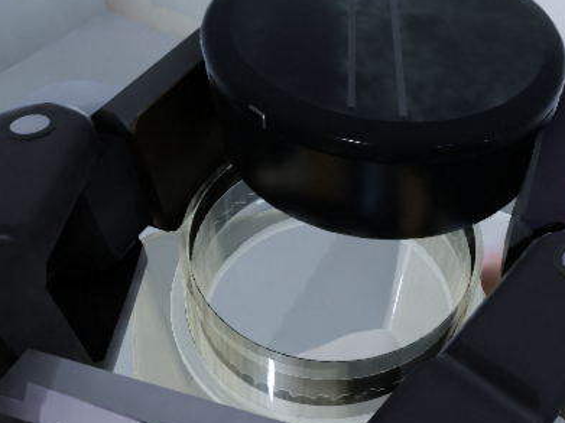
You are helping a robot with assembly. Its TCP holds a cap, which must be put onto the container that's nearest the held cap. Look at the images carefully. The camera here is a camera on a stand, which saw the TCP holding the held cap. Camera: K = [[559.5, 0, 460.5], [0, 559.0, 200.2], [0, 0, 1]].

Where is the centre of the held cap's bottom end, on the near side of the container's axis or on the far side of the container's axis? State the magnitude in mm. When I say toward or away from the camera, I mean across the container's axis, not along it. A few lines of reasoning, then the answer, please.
Leading end at (387, 119), container at (341, 230)
Gap along the axis ≈ 8.9 mm
Pushed straight on, it lands at (382, 155)
Its miss has a component of 79.1 px to the far side
Scale that way ≈ 4.22 px/mm
Offset = 79.1 / 4.22 = 18.7 mm
So: Far side, 18.7 mm
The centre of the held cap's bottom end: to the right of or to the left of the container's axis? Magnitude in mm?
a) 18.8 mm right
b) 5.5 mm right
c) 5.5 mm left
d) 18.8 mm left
b
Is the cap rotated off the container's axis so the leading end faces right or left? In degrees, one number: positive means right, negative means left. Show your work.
Leading end at (387, 119)
10 mm back along its center line: (390, 73)
If it were straight, that would be at (394, 74)
The difference has a component of 4.0 px left
At about 6.16 px/mm, that's 4.0 / 6.16 = 0.6 mm
Its top leans asin(0.6 / 10) = 3° that way, so its leading end points right
So: 3
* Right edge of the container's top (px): (485, 246)
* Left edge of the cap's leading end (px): (226, 104)
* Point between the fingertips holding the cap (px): (408, 79)
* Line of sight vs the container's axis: 37°
